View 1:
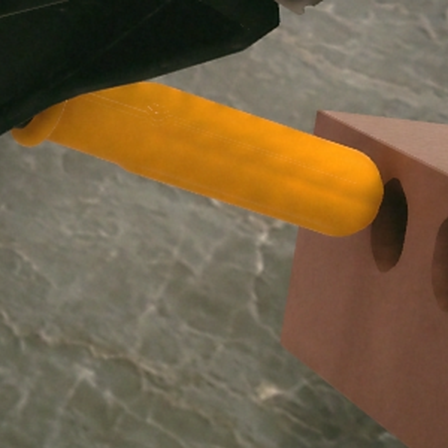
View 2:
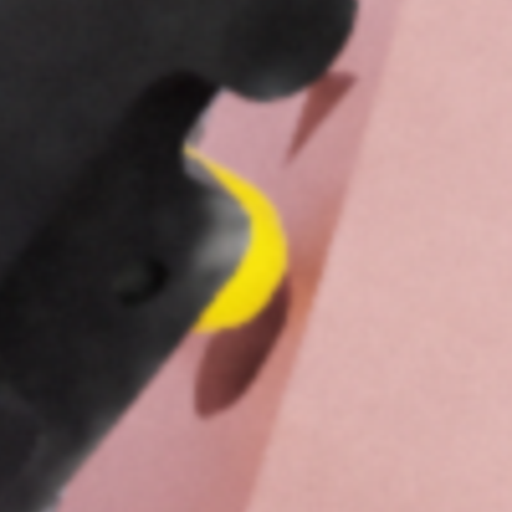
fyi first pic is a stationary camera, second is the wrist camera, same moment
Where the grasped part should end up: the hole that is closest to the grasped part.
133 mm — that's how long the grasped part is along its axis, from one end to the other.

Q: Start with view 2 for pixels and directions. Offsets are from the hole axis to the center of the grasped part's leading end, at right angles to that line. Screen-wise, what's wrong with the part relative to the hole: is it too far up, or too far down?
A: It's too far up on the screen.
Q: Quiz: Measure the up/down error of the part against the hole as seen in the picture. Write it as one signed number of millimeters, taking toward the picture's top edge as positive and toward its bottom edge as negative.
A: +6.5 mm
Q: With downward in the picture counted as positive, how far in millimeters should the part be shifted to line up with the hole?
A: +6.5 mm
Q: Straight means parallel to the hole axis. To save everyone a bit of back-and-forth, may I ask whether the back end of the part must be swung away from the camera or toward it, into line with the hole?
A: Away
